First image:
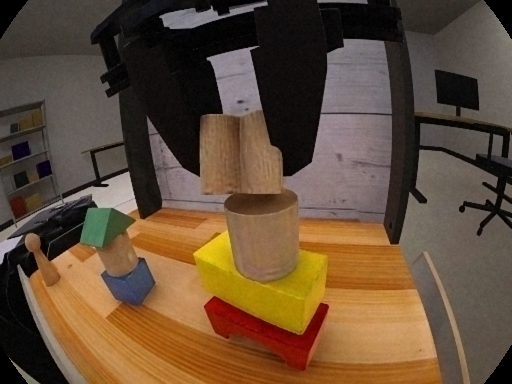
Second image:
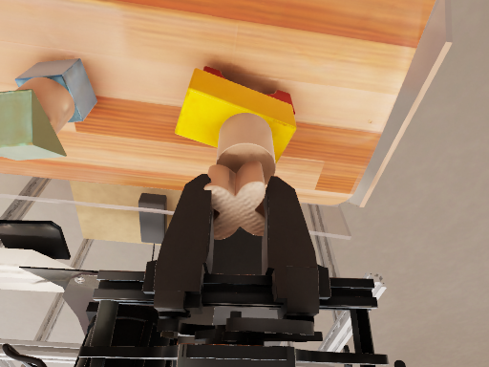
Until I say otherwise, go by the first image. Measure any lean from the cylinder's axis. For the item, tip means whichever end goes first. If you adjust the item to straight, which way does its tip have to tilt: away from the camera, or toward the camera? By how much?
Away from the camera, 16 degrees
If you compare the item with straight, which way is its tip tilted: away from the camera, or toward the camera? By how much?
Toward the camera, 16 degrees
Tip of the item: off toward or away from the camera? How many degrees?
Toward, 16°
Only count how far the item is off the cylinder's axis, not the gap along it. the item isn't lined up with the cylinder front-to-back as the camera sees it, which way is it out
forward, toward the camera
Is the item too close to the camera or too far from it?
Too close
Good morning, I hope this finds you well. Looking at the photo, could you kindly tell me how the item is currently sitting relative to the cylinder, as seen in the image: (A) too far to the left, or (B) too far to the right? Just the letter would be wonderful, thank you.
A
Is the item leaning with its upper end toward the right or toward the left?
Its upper end is leaning toward the right.
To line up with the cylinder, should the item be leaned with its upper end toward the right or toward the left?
Its upper end should be leaned toward the left.
